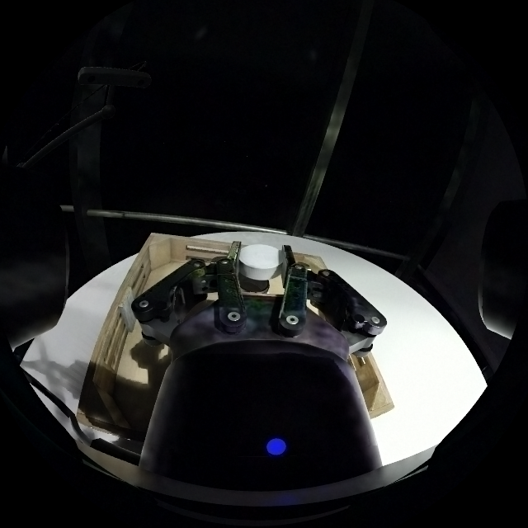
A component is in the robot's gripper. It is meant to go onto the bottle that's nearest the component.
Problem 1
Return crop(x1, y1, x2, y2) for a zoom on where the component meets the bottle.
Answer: crop(200, 220, 300, 320)
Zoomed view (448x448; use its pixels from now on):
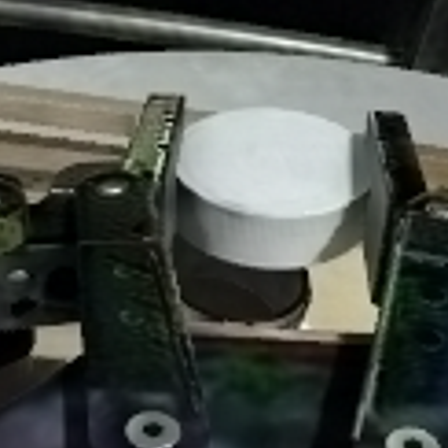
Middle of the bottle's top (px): [231, 264]
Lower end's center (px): [269, 207]
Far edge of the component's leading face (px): [284, 156]
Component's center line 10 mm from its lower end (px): [272, 163]
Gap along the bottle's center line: 19.7 mm
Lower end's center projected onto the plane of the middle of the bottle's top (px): [246, 281]
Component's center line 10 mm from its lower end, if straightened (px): [282, 166]
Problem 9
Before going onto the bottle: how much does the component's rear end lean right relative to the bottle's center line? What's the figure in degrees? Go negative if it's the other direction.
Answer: -10.4
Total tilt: 10.5 degrees
